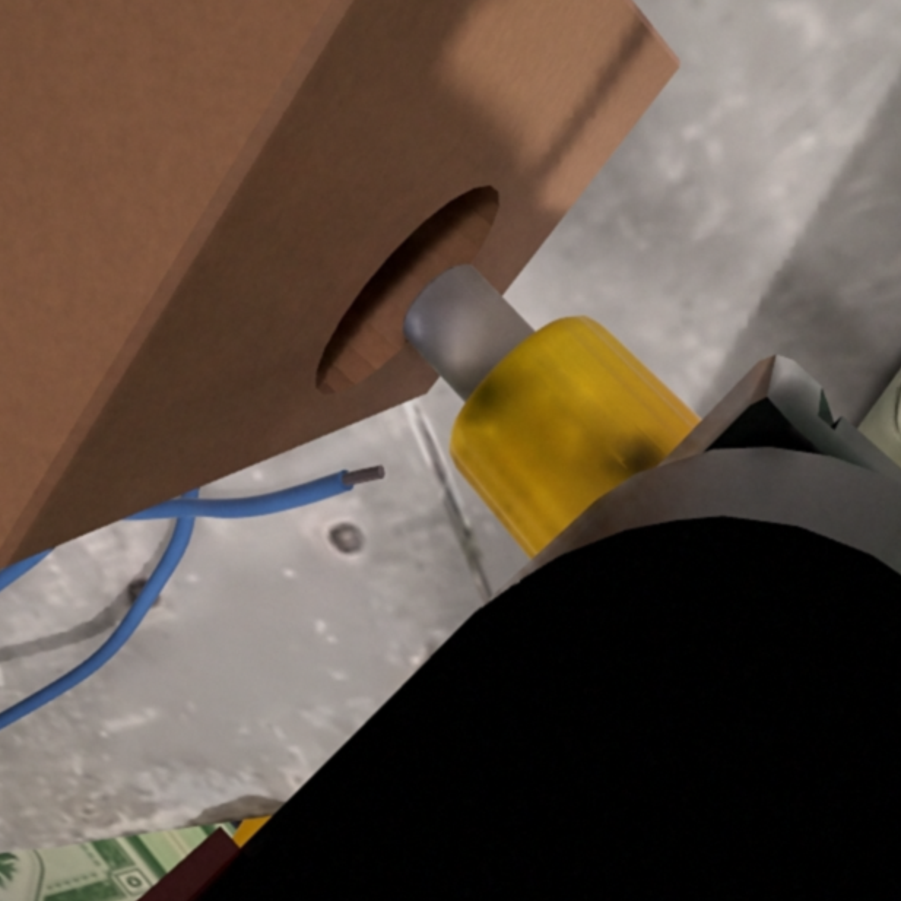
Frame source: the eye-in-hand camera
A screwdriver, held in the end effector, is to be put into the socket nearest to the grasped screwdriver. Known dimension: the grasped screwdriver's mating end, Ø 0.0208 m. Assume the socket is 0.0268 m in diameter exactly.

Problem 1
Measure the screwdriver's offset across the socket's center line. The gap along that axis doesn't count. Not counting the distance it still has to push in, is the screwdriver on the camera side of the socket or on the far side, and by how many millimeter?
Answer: On the far side, 3.0 mm.
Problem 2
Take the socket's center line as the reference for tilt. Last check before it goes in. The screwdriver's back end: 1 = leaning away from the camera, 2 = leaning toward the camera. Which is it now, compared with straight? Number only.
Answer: 2
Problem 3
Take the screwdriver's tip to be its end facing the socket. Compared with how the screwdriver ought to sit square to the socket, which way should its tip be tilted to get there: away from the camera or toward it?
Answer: Toward it
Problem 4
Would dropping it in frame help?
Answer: Yes
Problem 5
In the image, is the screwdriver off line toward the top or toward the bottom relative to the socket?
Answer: Toward the top
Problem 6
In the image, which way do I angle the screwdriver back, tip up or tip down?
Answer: Tip down
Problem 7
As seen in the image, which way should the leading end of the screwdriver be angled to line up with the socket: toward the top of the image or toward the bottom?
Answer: bottom
